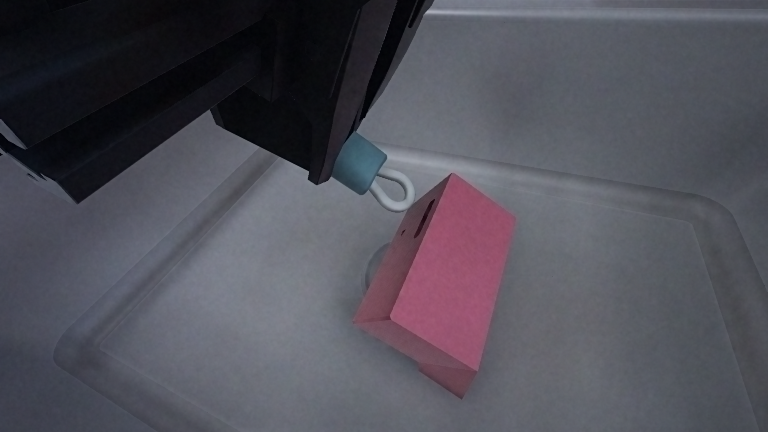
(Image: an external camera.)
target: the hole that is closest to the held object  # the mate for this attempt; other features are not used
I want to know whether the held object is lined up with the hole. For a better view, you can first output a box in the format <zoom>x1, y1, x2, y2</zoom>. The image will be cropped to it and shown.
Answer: <zoom>340, 130, 490, 280</zoom>
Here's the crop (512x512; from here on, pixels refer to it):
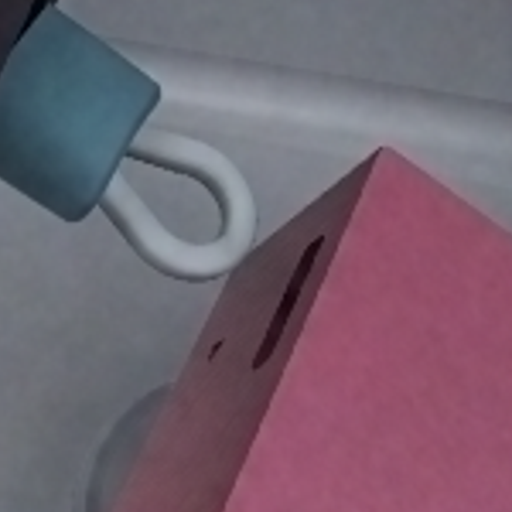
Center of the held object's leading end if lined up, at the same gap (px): (245, 272)
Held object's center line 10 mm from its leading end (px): (149, 181)
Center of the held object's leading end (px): (248, 250)
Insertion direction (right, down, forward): [0.82, 0.55, 0.15]
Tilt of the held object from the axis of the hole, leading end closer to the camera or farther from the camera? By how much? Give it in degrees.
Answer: 1° farther
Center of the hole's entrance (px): (288, 300)
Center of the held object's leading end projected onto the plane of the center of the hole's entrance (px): (289, 278)
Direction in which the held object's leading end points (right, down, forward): [0.82, 0.55, 0.17]
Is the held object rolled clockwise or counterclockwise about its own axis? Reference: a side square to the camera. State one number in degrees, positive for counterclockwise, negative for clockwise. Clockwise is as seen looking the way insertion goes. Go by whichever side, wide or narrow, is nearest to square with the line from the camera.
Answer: 36
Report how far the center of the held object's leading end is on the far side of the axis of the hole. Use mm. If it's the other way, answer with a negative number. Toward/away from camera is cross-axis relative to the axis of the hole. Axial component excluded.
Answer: 4
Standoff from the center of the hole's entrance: 4 mm
